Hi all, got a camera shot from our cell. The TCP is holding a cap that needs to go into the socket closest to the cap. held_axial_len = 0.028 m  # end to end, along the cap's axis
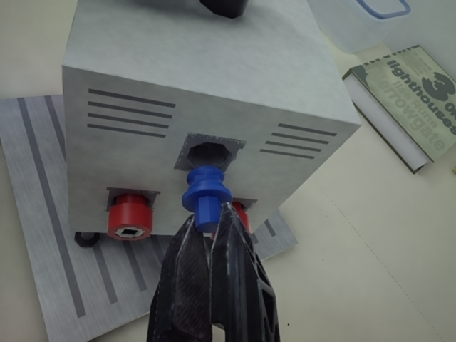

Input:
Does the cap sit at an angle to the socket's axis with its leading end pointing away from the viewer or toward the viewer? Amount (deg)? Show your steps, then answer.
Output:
If it were straight, the cap would be seen about 57° from end-on
It's seen about 56° from end-on
Its rear end leans 57 - 56 = 1° toward the viewer, so its leading end points away from the viewer
Answer: 1° away

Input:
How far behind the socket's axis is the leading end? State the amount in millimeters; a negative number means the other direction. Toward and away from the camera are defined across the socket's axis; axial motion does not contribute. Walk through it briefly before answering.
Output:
Leading end at [205, 174], socket at [208, 156]
Gap along the axis ≈ 3.9 mm
Pushed straight in, it lands at [204, 167]
Its miss has a component of 10.8 px away from the viewer
Scale that way ≈ 1.21 px/mm
Offset = 10.8 / 1.21 = 8.9 mm
Answer: 8.9
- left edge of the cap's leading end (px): [187, 175]
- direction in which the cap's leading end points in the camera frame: [-0.10, -0.82, 0.56]
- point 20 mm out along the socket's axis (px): [211, 193]
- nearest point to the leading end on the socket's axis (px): [208, 163]
